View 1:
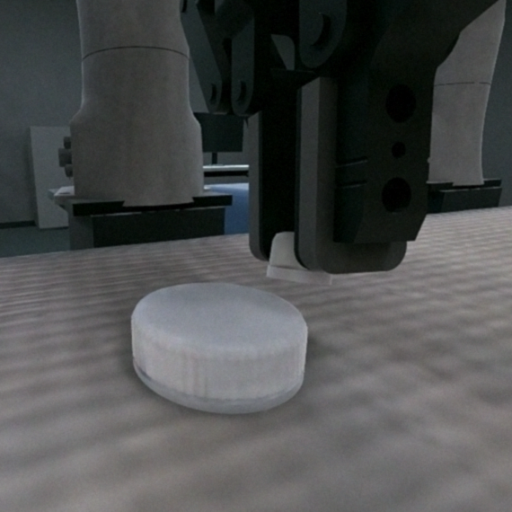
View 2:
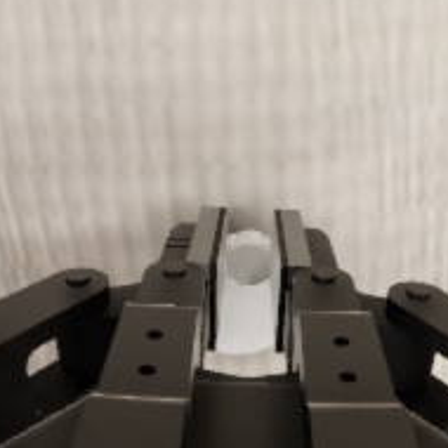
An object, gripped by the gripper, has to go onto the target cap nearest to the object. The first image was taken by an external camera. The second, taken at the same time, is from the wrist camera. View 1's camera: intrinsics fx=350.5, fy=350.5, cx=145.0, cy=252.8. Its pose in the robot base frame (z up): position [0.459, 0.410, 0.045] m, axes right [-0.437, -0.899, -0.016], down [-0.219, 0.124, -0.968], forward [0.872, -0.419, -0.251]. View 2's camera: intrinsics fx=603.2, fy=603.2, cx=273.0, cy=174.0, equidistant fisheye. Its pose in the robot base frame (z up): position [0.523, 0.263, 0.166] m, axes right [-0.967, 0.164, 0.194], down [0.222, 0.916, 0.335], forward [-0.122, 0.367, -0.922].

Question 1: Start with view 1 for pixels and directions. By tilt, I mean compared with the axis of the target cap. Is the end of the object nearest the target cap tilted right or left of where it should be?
left
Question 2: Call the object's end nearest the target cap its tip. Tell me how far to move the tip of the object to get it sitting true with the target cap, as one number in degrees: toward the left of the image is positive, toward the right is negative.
-2.8°
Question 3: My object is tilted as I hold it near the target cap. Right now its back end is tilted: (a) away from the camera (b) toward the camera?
a
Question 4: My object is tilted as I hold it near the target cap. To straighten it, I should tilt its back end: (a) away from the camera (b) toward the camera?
b
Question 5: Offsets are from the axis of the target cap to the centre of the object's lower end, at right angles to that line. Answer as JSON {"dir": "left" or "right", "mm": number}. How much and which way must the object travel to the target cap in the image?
{"dir": "left", "mm": 17.4}
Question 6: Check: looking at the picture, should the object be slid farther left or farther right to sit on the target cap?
Farther left
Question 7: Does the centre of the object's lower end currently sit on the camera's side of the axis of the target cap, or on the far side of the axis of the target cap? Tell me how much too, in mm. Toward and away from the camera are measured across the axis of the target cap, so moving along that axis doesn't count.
10.6 mm to the far side
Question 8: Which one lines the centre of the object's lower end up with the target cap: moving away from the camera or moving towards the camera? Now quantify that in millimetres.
10.6 mm towards
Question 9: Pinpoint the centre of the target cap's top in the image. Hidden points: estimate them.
(215, 307)
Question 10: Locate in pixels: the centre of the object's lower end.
(297, 279)
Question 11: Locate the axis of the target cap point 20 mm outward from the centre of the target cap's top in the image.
(219, 219)
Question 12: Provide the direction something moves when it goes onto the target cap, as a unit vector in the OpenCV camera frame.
[0.02, 0.97, 0.25]
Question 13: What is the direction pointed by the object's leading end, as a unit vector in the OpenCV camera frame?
[-0.11, 0.99, 0.04]
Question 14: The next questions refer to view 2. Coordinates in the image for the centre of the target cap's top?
(243, 306)
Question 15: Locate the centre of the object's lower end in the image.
(249, 254)
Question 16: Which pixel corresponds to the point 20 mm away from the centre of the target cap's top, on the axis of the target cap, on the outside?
(255, 345)
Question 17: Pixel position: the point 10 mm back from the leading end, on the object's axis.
(248, 265)
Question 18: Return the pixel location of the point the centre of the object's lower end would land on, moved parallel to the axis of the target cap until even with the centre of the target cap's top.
(246, 246)
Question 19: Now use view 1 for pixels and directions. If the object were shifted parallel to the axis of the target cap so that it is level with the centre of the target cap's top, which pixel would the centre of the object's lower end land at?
(295, 298)
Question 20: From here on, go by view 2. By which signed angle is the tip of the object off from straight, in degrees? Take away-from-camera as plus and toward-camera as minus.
+12.4°
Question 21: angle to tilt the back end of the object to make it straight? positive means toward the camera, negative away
-12.4°
